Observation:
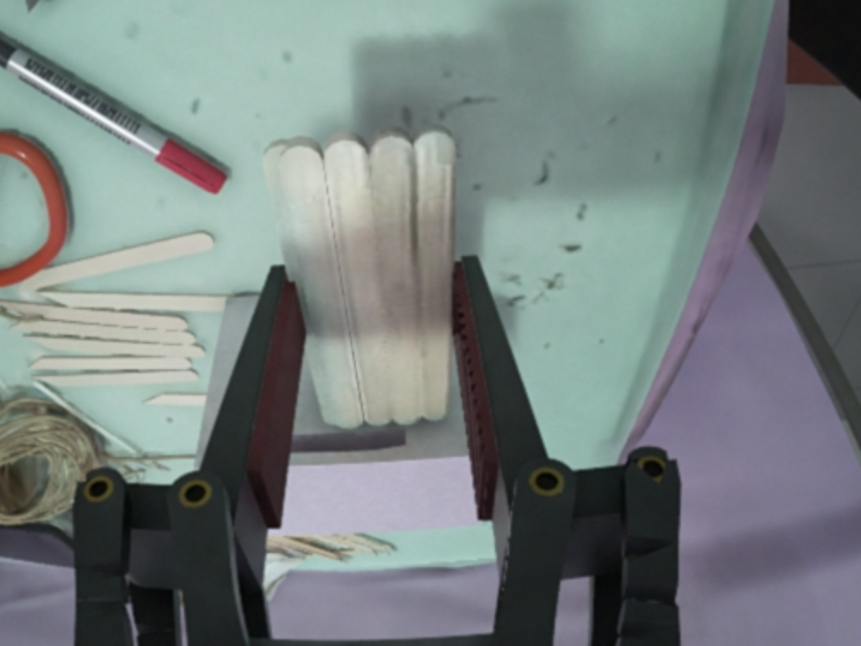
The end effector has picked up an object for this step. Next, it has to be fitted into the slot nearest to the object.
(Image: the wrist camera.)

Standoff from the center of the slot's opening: 1.5 mm
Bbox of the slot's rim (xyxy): [272, 429, 406, 453]
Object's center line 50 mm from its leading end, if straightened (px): [376, 325]
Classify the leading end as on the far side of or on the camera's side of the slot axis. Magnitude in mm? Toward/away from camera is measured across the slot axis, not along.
Far side, 4.4 mm
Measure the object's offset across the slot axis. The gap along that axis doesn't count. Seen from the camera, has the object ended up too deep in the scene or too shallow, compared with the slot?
Too deep
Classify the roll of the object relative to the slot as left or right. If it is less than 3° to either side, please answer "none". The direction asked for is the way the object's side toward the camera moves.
none
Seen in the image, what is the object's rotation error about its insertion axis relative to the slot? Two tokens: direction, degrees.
anticlockwise 2
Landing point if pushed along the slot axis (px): [387, 423]
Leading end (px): [387, 420]
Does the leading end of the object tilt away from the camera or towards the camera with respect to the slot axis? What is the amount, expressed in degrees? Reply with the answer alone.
Away, 1°
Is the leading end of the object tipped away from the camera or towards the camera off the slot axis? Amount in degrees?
Away, 1°
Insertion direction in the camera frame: [0.05, 0.73, 0.69]
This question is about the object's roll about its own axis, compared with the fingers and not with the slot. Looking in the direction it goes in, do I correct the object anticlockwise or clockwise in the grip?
clockwise
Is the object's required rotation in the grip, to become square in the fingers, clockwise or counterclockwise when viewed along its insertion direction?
Clockwise
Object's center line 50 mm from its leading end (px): [377, 327]
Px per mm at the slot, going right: 2.9
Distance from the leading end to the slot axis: 18.9 mm
